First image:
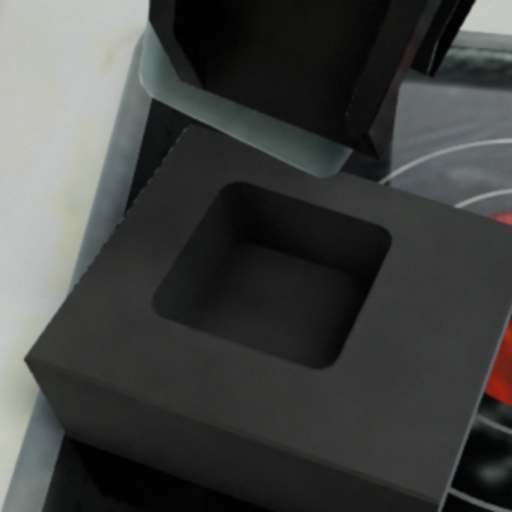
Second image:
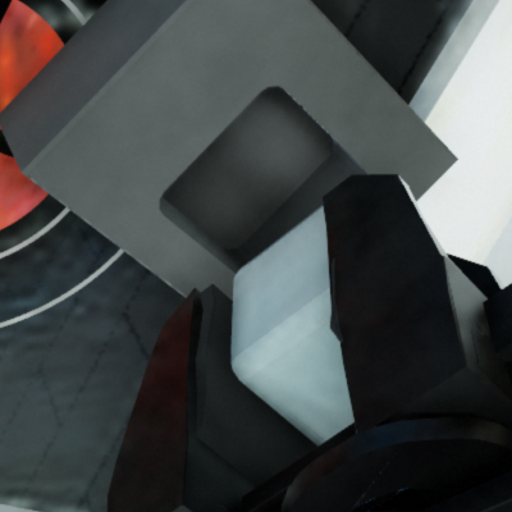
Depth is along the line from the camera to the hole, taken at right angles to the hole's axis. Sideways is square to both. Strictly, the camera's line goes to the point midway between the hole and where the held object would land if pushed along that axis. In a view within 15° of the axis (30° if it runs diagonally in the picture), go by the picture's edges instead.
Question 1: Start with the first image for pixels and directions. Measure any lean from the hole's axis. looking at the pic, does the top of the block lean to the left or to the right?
right
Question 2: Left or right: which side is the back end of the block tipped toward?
Right
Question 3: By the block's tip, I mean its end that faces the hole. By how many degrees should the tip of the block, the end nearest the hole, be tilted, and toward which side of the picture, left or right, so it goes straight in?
18° to the right
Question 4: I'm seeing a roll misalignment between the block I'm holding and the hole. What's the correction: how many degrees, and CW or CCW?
2° CW
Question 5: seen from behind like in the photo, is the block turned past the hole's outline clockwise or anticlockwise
anticlockwise
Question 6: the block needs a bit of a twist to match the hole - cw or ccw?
cw
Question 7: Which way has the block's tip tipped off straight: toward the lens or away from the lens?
Toward the lens, by 12°.
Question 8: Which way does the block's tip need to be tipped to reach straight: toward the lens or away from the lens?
Away from the lens, by 12°.
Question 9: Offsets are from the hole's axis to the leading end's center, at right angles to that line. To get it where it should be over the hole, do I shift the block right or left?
left
